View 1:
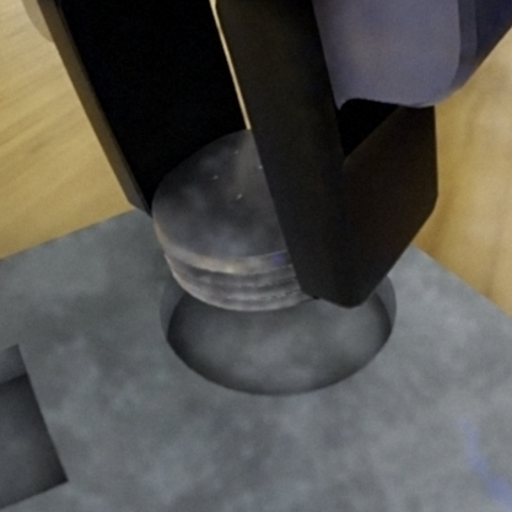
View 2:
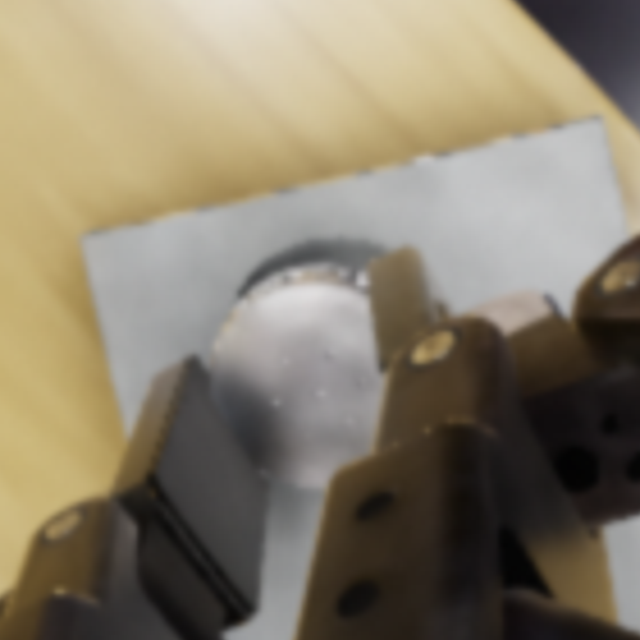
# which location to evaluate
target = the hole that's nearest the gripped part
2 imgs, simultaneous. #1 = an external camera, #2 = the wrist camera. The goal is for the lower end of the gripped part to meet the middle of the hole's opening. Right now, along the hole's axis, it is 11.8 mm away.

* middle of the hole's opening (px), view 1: [277, 297]
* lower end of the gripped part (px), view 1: [272, 229]
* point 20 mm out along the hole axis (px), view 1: [273, 188]
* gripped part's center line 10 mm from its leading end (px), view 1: [259, 171]
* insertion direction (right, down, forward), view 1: [-0.01, 0.84, 0.55]
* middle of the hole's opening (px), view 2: [337, 354]
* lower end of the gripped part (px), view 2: [322, 367]
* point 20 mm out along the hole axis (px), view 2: [334, 382]
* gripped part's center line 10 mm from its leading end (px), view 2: [318, 392]
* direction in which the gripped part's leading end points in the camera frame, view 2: [0.05, -0.05, 1.00]
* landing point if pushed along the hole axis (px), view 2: [324, 352]
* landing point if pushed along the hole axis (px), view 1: [274, 288]

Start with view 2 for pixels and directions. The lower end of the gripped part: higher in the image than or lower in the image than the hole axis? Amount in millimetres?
higher, 0.3 mm

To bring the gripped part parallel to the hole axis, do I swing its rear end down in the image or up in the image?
up

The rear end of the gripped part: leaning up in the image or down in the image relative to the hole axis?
down

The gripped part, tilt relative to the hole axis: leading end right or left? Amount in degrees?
right, 1 degree

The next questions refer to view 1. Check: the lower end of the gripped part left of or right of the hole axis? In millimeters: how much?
left, 0.4 mm
